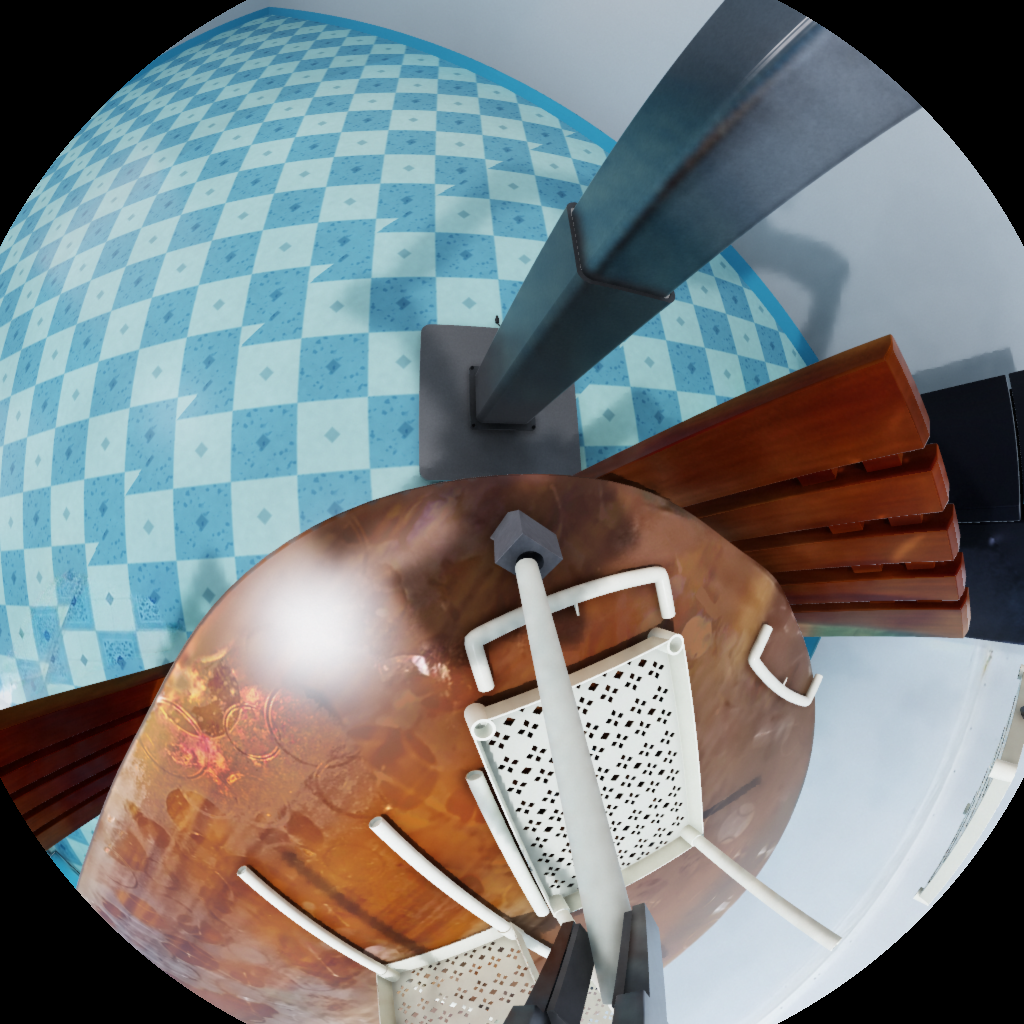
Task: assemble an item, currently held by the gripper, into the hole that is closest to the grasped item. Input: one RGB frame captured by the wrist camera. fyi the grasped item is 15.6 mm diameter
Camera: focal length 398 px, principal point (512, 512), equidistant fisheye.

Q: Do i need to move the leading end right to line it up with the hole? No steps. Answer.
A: Yes
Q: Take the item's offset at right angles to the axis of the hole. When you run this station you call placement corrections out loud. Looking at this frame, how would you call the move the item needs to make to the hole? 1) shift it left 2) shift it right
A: 2
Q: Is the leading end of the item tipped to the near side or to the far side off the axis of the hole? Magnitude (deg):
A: 1 degree to the far side
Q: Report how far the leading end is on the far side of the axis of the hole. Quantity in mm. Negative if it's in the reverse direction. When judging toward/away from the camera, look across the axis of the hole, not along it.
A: 0
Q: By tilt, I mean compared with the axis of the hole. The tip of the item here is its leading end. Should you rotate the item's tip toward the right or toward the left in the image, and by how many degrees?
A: Toward the right, 3°
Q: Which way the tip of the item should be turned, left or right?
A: It should be turned to the right.
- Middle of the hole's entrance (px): (529, 562)
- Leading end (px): (526, 567)
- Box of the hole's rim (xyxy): [515, 551, 543, 573]
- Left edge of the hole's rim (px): (515, 564)
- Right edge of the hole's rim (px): (543, 560)
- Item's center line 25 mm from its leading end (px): (531, 590)
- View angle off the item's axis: 36 degrees
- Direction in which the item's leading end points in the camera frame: [-0.10, -0.46, 0.88]
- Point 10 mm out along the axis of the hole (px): (531, 571)
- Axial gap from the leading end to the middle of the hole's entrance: 4 mm
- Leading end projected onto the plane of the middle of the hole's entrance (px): (525, 563)
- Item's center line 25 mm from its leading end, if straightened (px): (529, 591)
